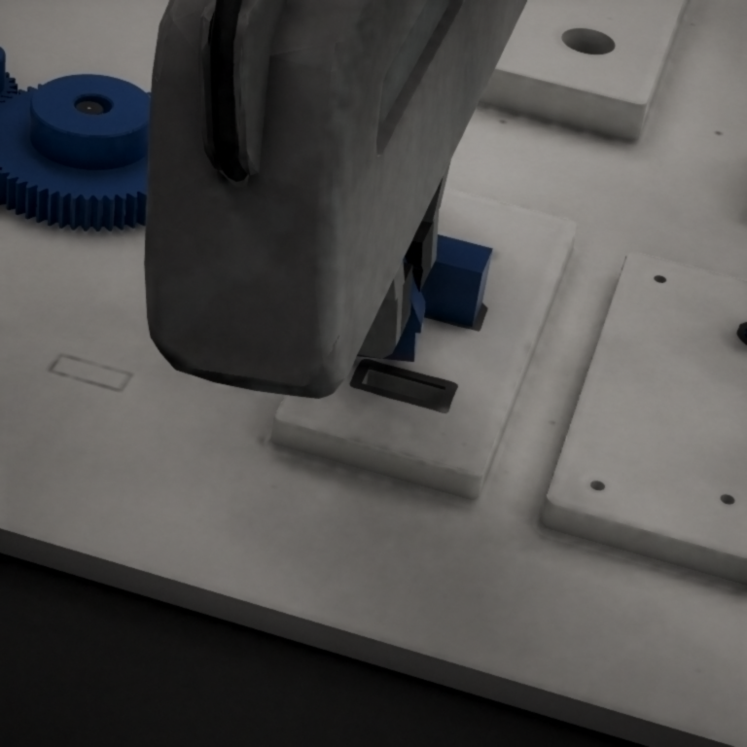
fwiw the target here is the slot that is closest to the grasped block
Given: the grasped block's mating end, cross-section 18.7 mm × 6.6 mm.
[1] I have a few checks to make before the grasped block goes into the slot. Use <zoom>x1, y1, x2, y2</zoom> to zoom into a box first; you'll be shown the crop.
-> <zoom>260, 260, 490, 490</zoom>
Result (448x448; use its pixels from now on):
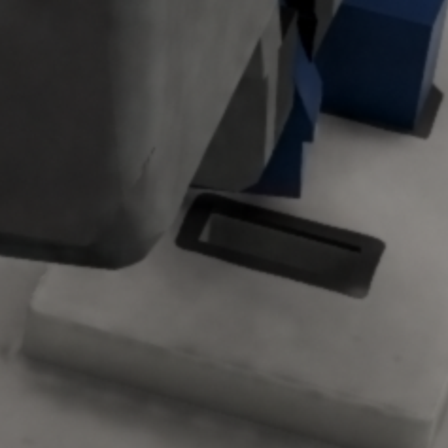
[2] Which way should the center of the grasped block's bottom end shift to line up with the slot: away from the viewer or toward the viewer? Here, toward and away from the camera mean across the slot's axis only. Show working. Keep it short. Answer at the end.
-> Bottom at (228, 175), slot at (279, 243)
Gap along the axis ≈ 4.1 mm
Pushed straight in, it lands at (224, 201)
Its miss has a component of 32.6 px away from the viewer
Scale that way ≈ 4.91 px/mm
Offset = 32.6 / 4.91 = 6.6 mm
Answer: toward
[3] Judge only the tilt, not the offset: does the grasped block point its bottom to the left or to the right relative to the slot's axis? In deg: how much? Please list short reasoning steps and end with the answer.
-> Bottom at (228, 175)
10 mm back along its center line: (230, 110)
If it were straight, that would be at (238, 110)
The difference has a component of 7.9 px to the left
At about 8.19 px/mm, that's 7.9 / 8.19 = 1.0 mm
Its rear end leans asin(1.0 / 10) = 6° that way, so its bottom points to the right
Answer: 6 deg right
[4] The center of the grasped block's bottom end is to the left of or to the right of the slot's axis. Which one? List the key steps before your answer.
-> Bottom at (228, 175), slot at (279, 243)
Gap along the axis ≈ 4.1 mm
Pushed straight in, it lands at (224, 201)
Its miss has a component of 62.1 px to the left
Scale that way ≈ 8.09 px/mm
Offset = 62.1 / 8.09 = 7.7 mm
Answer: left
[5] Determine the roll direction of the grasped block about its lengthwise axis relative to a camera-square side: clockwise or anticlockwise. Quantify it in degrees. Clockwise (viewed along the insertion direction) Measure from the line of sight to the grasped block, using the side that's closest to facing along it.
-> 6 deg clockwise
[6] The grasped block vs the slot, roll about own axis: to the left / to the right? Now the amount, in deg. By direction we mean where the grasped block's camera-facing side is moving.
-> 9 deg right
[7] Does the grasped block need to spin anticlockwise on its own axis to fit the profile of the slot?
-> no
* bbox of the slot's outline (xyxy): [195, 205, 363, 282]
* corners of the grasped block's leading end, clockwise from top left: (157, 152), (306, 167), (300, 199), (149, 184)
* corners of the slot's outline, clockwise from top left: (212, 205), (363, 247), (348, 282), (195, 240)
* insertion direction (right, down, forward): [-0.12, 0.78, 0.61]
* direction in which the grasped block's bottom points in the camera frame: [-0.03, 0.79, 0.61]
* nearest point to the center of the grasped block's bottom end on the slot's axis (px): (284, 217)
